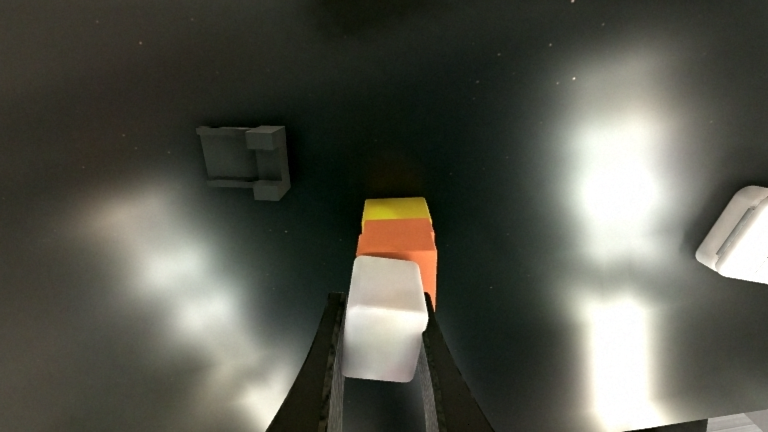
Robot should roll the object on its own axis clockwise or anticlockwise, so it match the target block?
anticlockwise

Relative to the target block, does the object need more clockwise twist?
No.

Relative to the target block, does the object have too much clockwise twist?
Yes.

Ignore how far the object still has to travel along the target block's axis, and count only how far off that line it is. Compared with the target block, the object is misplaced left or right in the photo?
Left

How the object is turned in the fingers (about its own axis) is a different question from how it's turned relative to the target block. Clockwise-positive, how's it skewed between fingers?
+9.1°

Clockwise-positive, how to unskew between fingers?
-9.1°
